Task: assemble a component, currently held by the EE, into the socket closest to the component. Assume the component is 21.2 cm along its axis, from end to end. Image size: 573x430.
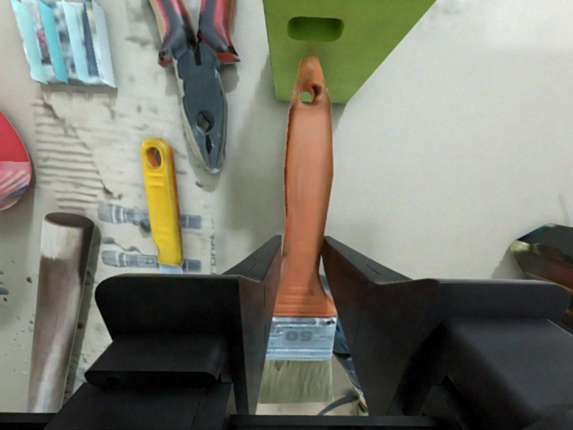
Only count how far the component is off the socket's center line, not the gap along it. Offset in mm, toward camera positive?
-11.2 mm
